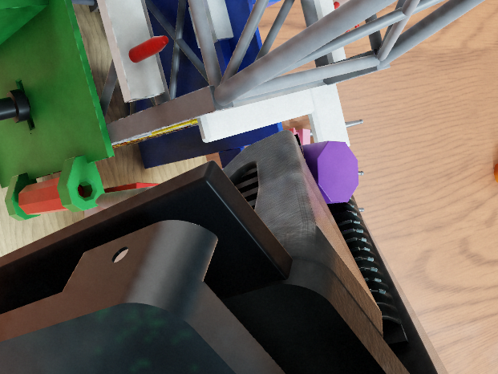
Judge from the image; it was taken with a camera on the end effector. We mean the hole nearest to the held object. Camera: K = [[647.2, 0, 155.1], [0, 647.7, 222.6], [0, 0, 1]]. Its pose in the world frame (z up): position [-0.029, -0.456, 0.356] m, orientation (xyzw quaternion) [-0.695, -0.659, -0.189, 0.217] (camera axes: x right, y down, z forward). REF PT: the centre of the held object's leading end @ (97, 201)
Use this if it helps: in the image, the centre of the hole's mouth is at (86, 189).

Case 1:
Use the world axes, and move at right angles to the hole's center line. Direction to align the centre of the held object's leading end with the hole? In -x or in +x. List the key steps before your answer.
Move down in the image ≈ -5.8 mm, along [0.99, 0.15, 0.00]
Move away from the camera ≈ 0.3 mm, along [-0.15, 0.99, 0.00]
x: -5.8 × 0.99 + 0.3 × -0.15 = -5.8 mm
=> -x

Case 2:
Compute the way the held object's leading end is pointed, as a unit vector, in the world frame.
[-0.02, -0.01, -1.00]

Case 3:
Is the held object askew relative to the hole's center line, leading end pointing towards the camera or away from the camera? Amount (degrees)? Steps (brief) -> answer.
Leading end at (97, 201)
50 mm back along its center line: (169, 192)
If it were straight, that would be at (167, 189)
The difference has a component of 1.1 px away from the camera
At about 2.44 px/mm, that's 1.1 / 2.44 = 0.5 mm
Its rear end leans asin(0.5 / 50) = 1° that way, so its leading end points towards the camera
=> towards, 1°

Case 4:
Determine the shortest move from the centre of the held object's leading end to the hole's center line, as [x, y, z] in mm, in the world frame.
[-5.7, -0.6, 0.0]

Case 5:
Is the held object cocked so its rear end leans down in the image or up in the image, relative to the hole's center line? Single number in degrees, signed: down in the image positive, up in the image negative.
1

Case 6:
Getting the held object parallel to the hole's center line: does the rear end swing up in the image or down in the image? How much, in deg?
up, 1°

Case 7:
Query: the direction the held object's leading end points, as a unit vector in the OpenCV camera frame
[-0.56, 0.03, 0.83]

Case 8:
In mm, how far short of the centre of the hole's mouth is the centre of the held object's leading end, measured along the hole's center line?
7.8 mm

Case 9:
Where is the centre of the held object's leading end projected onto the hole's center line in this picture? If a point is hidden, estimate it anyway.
(95, 187)

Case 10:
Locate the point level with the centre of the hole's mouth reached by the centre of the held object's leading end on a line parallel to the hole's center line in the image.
(88, 203)

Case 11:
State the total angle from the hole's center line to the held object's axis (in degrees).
1°
